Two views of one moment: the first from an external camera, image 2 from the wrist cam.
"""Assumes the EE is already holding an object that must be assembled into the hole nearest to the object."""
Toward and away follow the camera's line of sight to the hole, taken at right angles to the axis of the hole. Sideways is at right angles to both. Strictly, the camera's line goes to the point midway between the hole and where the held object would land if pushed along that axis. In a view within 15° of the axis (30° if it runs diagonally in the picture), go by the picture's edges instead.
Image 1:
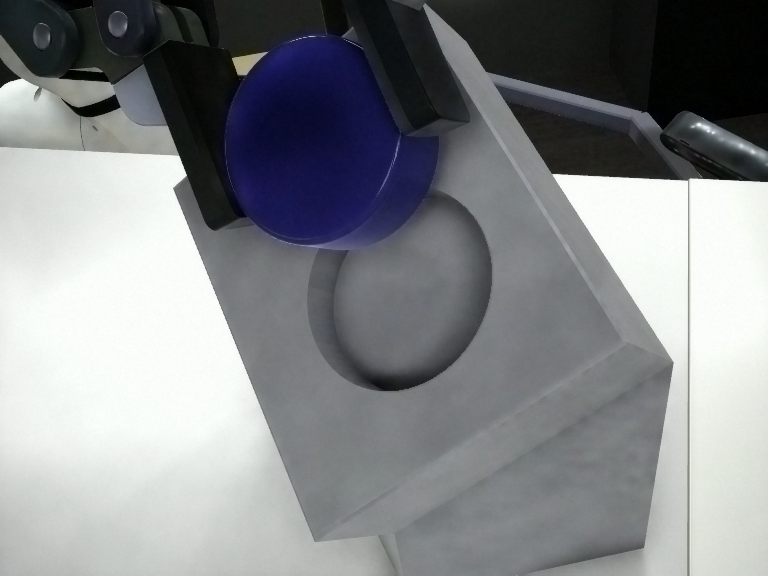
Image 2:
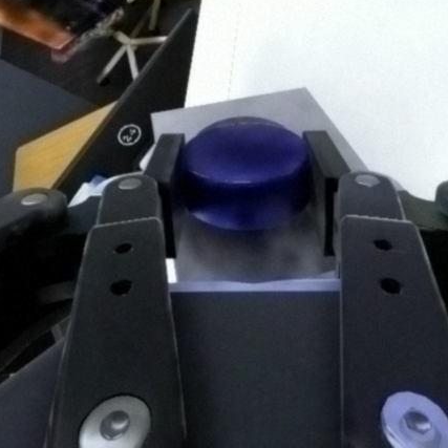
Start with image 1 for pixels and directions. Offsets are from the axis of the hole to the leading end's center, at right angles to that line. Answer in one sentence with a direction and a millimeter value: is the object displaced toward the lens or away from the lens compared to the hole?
It is displaced 19.8 mm away from the lens.
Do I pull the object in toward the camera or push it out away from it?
Pull it in toward the camera, 19.8 mm.
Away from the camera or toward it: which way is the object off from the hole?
away
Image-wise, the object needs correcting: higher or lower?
Lower
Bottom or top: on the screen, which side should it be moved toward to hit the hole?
bottom
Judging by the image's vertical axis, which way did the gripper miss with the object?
Up
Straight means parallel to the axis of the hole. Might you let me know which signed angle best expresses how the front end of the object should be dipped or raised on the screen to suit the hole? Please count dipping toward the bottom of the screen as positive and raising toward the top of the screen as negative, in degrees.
+9°
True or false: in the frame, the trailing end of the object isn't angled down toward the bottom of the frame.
False
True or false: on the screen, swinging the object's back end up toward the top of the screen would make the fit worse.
False
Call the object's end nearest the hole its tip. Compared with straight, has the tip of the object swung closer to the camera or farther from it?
farther
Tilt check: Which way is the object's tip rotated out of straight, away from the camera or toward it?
The tip is rotated 8° away from the camera.
